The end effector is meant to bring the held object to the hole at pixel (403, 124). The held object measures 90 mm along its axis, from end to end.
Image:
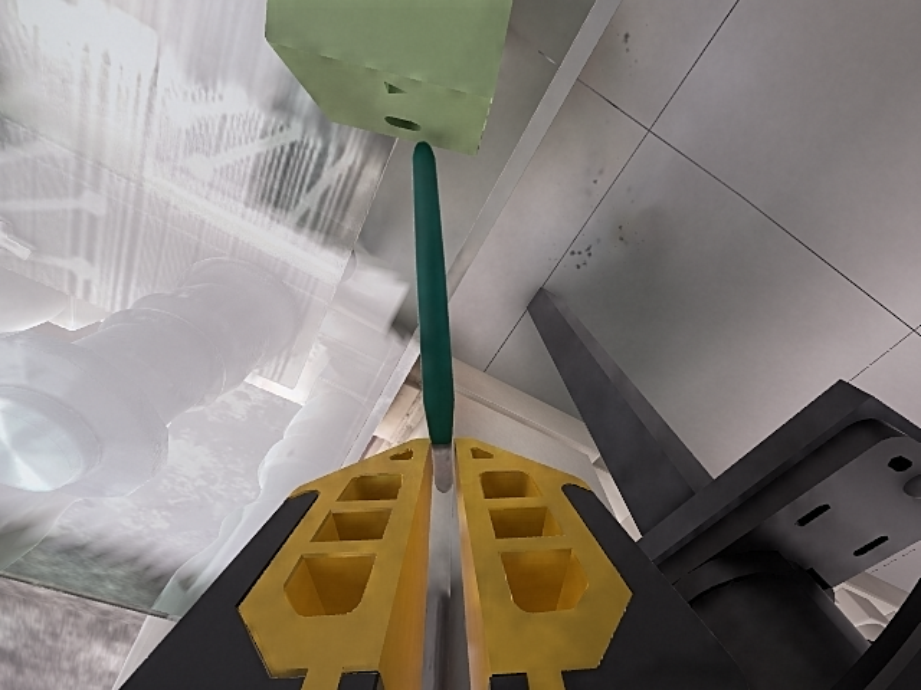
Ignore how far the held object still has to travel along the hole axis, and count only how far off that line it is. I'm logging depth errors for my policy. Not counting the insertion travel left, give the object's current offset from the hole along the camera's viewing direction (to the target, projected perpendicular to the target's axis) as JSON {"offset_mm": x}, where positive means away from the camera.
{"offset_mm": 2.8}

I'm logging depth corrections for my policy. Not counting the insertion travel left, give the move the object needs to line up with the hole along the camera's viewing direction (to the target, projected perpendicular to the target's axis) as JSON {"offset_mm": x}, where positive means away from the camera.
{"offset_mm": -2.8}

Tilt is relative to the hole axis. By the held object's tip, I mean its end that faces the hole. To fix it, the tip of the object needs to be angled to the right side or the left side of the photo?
It needs to be angled to the right side.

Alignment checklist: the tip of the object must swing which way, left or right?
right
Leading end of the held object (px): (422, 143)
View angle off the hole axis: 72°
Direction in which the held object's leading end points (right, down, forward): [-0.05, -0.97, -0.24]
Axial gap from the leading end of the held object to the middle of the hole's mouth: 1.7 mm
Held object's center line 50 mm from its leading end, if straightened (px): (388, 354)
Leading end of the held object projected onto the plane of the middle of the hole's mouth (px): (423, 134)
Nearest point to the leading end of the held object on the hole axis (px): (401, 132)
